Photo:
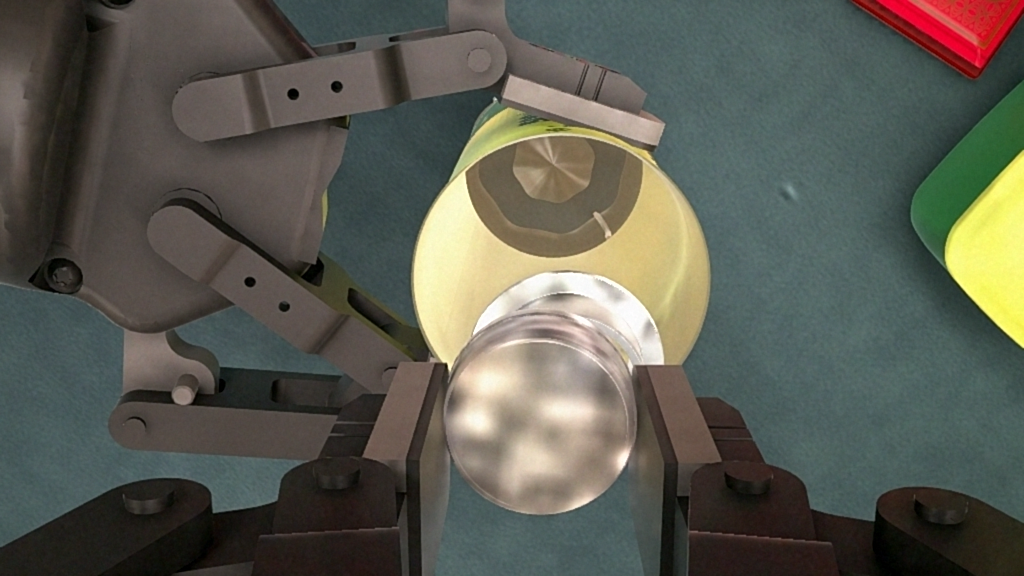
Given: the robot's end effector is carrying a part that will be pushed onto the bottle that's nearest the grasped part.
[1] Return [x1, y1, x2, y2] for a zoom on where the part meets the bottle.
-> [360, 206, 730, 576]
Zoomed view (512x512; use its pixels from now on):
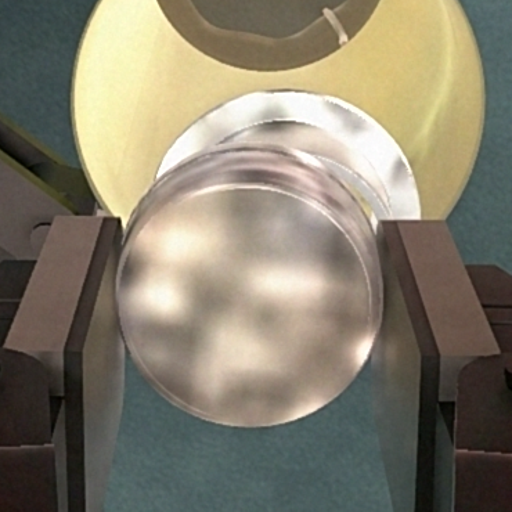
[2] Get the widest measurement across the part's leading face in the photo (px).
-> 260
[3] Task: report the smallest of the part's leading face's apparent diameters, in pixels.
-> 246
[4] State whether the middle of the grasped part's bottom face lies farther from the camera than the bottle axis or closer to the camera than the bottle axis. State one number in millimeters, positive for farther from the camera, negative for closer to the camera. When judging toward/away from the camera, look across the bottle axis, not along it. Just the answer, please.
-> -0.5
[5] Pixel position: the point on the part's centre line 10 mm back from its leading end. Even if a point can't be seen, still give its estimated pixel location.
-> [248, 296]
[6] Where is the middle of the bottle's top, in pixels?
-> [285, 257]
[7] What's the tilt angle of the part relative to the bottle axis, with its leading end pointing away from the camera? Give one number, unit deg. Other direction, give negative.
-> 4
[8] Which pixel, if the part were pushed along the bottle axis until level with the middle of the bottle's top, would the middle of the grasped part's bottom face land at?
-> [249, 254]
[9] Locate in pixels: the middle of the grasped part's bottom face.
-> [249, 266]
